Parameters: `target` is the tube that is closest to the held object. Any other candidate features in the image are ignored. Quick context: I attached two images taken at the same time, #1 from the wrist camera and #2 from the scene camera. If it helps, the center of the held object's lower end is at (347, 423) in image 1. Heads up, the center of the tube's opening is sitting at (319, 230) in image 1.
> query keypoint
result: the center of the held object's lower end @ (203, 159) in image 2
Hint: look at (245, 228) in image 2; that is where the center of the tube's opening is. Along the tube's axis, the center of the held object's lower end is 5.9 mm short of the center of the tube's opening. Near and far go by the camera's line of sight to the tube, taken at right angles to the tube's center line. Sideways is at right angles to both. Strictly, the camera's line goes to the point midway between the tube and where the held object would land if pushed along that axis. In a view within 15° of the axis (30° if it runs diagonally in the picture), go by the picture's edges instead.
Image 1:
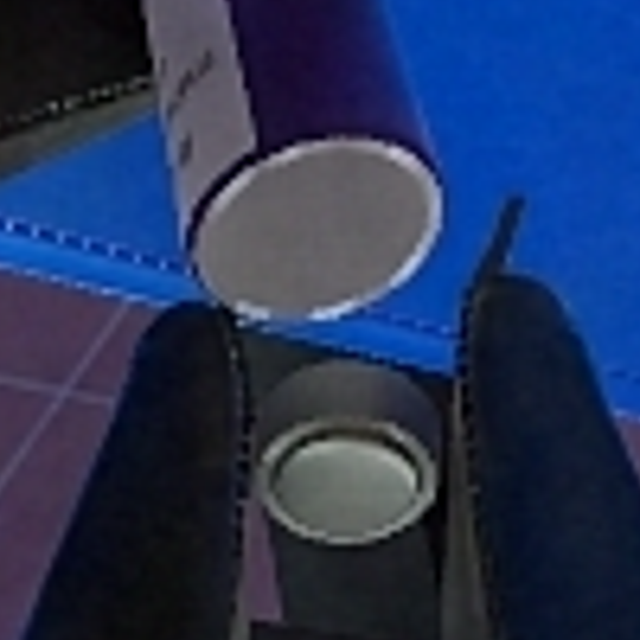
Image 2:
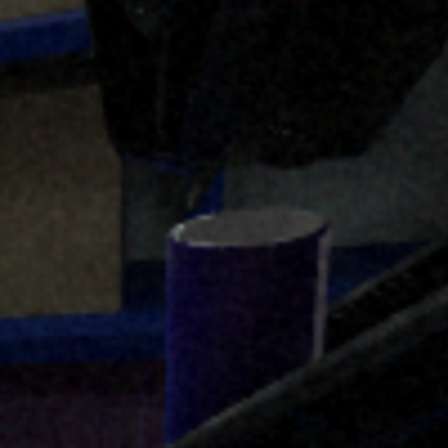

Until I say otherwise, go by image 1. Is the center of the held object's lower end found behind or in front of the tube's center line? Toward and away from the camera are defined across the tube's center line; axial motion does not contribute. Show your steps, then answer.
Image 1: leading end at (347, 423), tube at (319, 230)
Image 2: leading end at (203, 159), tube at (245, 228)
Let g be the gap along the axis, d the offset away from image 1's camera, and s the offset to the right in image 1
s ≈ -0.6 mm
In image 1 it looks 8.5 mm out along the axis: 0.77 g + 0.63 d = 8.5
In image 2 it looks -3.6 mm across the axis (right is positive): -0.66 d - 0.75 s = -3.6
Solving: g = 6.0 mm, d = 6.1 mm
So: behind
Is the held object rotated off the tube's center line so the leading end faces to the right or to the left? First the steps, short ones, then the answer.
Leading end at (347, 423)
10 mm back along its center line: (344, 625)
If it were straight, that would be at (391, 631)
The difference has a component of 45.3 px to the left
At about 23.57 px/mm, that's 45.3 / 23.57 = 1.9 mm
Its rear end leans asin(1.9 / 10) = 11° that way, so its leading end points to the right
So: right
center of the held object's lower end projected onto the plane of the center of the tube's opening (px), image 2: (202, 217)
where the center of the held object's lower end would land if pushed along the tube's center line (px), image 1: (325, 318)
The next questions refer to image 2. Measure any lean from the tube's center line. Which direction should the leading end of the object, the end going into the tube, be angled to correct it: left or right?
right
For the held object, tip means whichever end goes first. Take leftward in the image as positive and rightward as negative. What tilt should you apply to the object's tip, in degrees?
-12°
